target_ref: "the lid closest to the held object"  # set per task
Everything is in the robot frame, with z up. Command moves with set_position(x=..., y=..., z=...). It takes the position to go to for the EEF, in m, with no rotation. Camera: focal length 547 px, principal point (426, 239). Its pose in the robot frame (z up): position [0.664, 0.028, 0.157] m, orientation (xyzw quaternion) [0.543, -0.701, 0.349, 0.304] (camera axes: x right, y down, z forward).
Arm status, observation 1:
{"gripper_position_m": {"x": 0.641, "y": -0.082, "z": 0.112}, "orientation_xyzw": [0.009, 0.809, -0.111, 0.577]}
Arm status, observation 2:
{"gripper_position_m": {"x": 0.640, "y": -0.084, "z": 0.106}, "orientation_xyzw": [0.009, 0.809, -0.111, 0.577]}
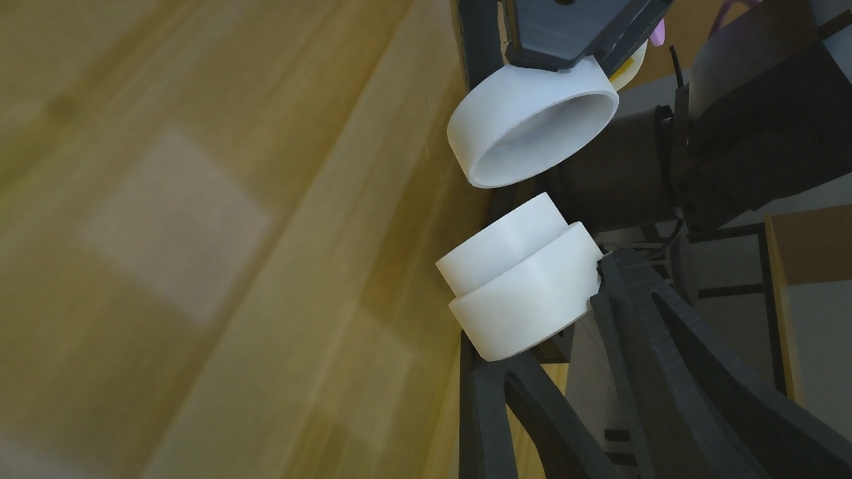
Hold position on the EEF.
set_position(x=0.640, y=-0.084, z=0.106)
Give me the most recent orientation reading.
[0.009, 0.809, -0.111, 0.577]
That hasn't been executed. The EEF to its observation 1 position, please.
set_position(x=0.641, y=-0.082, z=0.112)
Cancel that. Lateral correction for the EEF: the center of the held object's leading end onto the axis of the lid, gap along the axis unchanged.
set_position(x=0.647, y=-0.083, z=0.125)
